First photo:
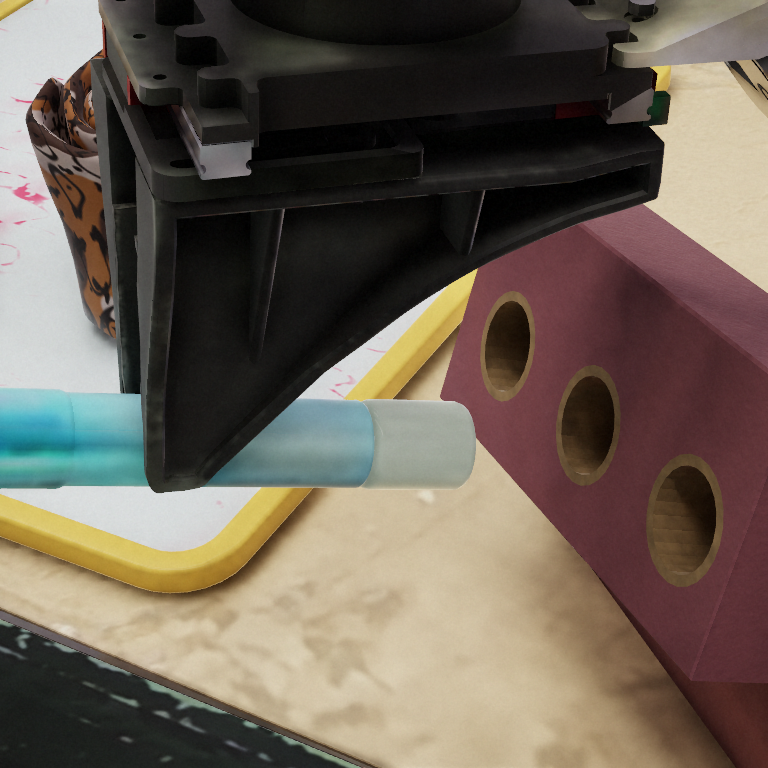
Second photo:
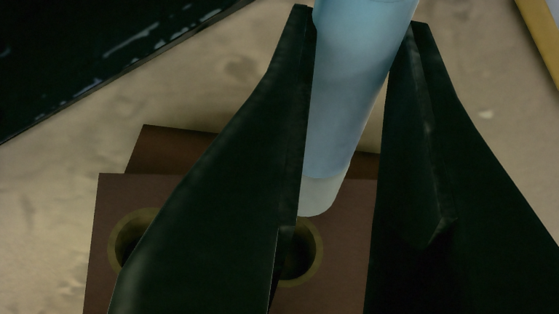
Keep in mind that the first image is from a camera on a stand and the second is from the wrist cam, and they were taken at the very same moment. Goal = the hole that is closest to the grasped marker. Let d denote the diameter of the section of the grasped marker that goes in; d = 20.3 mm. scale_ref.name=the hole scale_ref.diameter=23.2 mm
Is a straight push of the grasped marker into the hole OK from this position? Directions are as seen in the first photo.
Not yet. Tilt the grasped marker's tail end 3.9 deg toward the top of the picture and 2.5 deg toward the viewer, pivoting on its leading end. Move the grasped marker 7.6 mm toward the top of the picture and 6.8 mm toward the viewer. Then slide it straight in.
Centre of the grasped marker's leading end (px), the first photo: (460,445)
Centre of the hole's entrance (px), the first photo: (587,425)
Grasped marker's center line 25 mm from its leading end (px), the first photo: (359,444)
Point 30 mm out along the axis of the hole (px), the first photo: (474,413)
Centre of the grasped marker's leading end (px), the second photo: (303,189)
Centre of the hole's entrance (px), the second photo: (283,247)
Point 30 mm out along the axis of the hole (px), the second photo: (294,217)
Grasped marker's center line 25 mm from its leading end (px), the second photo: (316,148)
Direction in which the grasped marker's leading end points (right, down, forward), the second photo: [-0.12, 0.51, 0.85]
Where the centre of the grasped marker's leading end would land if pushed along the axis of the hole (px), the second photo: (291,221)
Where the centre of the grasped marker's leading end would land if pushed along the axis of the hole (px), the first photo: (569,455)
